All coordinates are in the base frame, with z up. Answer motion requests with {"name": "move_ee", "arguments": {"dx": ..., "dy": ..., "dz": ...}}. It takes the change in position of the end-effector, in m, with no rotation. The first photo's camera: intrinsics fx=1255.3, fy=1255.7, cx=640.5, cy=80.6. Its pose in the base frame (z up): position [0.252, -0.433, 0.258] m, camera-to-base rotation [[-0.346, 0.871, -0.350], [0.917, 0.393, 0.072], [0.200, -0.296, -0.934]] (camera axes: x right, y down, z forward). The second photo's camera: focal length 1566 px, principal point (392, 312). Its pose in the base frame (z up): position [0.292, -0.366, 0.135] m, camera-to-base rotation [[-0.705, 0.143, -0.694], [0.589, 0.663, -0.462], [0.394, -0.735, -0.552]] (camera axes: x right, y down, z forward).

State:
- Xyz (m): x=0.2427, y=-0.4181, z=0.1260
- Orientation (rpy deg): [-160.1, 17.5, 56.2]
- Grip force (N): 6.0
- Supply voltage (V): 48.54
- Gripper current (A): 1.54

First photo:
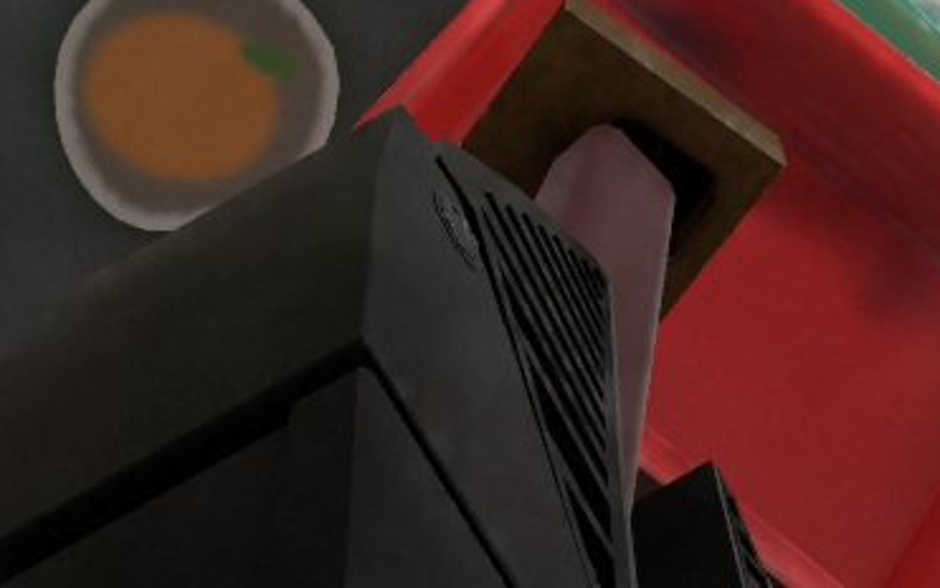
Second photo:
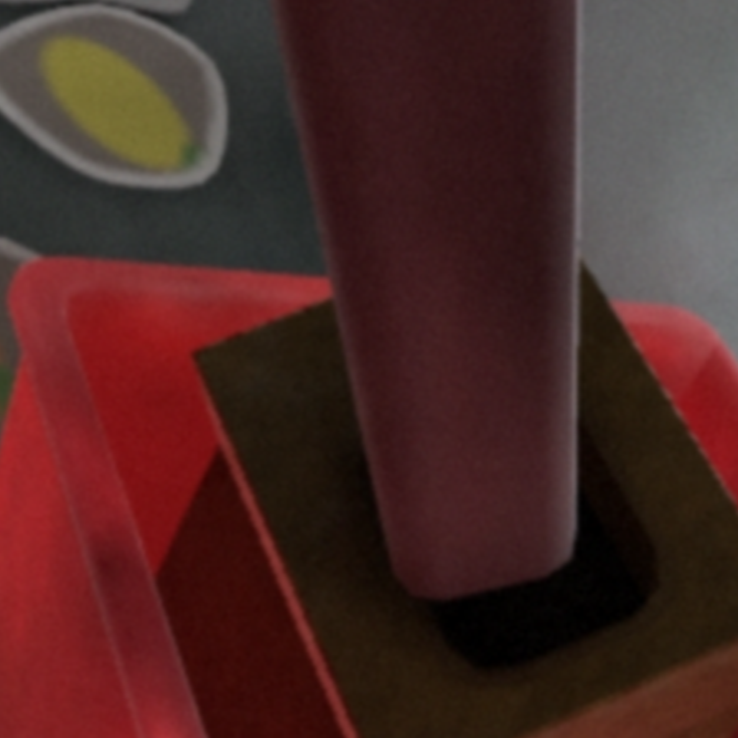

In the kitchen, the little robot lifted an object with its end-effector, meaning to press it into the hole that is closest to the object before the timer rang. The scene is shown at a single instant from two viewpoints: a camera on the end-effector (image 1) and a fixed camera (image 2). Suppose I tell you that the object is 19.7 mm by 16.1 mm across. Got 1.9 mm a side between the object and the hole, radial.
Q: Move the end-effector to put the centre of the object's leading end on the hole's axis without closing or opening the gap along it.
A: {"name": "move_ee", "arguments": {"dx": -0.0011, "dy": 0.0050, "dz": 0.0007}}
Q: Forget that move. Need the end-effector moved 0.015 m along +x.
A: {"name": "move_ee", "arguments": {"dx": 0.0150, "dy": 0.0000, "dz": 0.0000}}
